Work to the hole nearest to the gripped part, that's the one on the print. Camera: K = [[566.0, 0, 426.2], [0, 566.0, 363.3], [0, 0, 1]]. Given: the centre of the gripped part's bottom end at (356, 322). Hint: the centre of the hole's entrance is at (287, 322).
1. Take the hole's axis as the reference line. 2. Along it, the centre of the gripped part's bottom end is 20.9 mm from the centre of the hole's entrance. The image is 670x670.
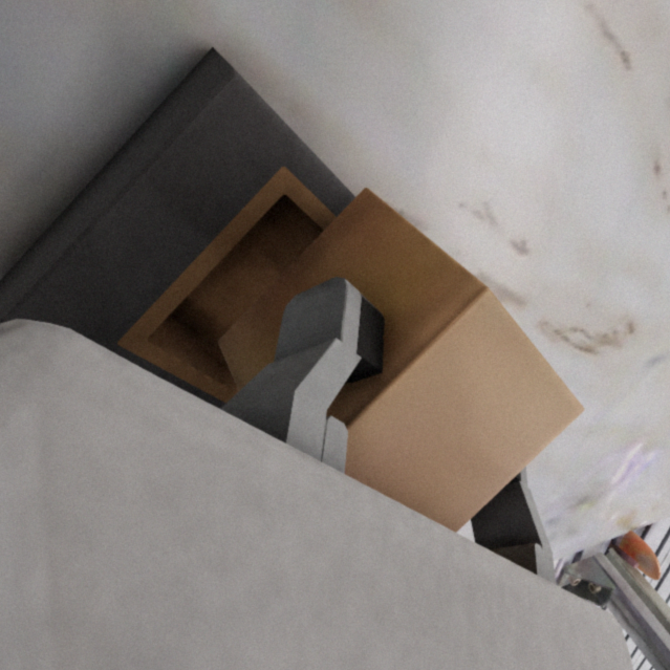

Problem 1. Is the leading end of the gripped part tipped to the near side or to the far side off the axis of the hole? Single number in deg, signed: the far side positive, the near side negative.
0

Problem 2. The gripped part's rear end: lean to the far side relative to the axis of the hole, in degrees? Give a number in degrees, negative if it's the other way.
0

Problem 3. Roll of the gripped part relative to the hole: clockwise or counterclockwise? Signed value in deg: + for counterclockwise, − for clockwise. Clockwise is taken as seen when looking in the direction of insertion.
-1

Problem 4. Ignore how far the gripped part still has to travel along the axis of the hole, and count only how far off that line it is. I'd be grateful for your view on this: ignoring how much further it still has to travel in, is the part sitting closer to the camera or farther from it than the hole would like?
closer

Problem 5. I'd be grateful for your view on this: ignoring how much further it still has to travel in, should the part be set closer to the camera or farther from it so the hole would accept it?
farther

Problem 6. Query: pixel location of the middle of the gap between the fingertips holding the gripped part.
(425, 374)

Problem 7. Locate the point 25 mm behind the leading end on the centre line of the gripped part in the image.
(390, 365)

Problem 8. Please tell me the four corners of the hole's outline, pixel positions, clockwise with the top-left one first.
(284, 193), (407, 308), (290, 421), (142, 340)

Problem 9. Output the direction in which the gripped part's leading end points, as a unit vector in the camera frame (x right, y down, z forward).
[-0.46, -0.54, 0.70]

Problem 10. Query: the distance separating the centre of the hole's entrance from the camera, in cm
19.6 cm

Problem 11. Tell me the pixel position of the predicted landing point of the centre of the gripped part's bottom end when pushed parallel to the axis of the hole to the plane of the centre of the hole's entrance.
(335, 290)

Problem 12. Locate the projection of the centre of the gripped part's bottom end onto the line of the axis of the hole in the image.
(305, 357)

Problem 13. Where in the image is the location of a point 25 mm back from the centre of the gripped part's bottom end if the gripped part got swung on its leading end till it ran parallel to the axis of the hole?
(386, 367)
